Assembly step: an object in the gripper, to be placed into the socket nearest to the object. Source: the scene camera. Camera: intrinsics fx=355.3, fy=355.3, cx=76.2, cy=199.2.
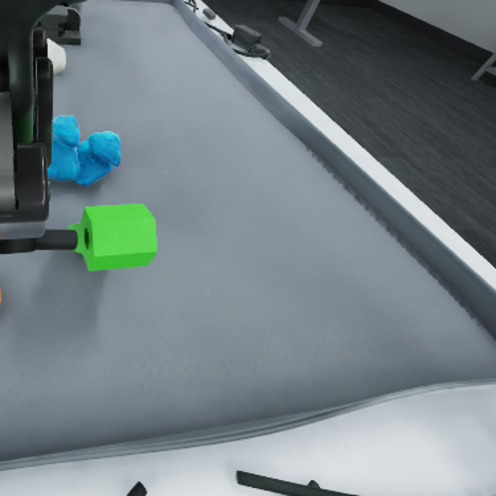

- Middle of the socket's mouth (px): [86, 238]
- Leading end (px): [76, 239]
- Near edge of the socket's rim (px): [89, 238]
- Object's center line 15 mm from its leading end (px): [50, 239]
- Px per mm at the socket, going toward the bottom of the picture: 1.7
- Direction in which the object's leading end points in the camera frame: [0.98, 0.03, 0.20]
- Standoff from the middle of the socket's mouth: 6.9 mm
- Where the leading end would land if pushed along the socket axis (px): [88, 238]
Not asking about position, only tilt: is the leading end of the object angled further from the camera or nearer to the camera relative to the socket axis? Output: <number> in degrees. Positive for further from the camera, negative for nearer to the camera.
+1
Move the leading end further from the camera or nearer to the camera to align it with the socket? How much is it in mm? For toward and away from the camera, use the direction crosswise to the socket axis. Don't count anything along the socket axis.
Hard to tell from this view: probably between 4.0 mm nearer and 12.0 mm further. A closer look or another angle would help.
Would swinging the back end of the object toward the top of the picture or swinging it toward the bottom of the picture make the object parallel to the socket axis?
Down
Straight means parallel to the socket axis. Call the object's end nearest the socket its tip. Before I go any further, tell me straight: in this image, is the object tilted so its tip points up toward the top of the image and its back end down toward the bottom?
No
